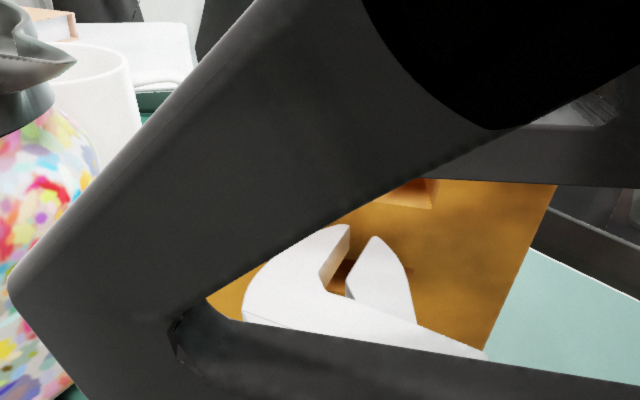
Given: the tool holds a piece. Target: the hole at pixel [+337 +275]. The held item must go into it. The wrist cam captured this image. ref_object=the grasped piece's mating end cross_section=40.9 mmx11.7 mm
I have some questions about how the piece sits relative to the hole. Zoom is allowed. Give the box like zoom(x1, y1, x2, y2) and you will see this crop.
zoom(180, 110, 460, 390)
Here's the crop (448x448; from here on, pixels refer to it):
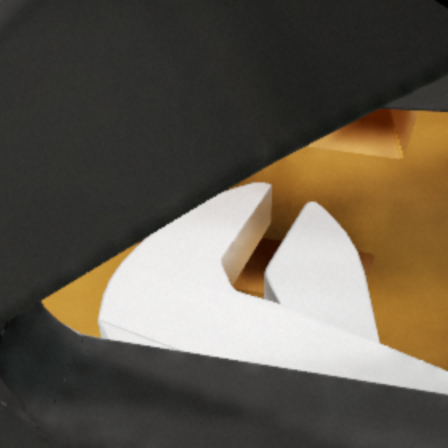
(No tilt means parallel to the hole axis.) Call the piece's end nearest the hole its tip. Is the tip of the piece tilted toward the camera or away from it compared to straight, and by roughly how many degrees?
Toward the camera, 13°
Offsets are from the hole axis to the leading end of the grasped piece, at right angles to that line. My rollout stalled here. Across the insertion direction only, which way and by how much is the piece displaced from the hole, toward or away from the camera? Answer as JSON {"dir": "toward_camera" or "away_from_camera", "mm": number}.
{"dir": "toward_camera", "mm": 15.3}
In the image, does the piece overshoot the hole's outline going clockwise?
No.
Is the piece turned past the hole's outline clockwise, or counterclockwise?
counterclockwise
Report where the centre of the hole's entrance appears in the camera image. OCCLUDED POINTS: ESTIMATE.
(251, 264)
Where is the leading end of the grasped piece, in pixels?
(253, 201)
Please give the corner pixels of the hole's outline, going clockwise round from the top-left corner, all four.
(137, 220), (375, 253), (359, 305), (133, 274)
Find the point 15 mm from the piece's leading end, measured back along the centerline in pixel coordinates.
(250, 276)
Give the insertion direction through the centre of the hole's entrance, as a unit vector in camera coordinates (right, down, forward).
[0.05, -0.51, 0.86]
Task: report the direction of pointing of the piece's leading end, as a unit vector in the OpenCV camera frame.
[0.05, -0.69, 0.72]
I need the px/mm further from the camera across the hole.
4.4
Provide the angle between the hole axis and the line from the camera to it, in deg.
40
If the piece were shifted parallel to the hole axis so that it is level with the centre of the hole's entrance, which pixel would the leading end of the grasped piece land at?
(253, 193)
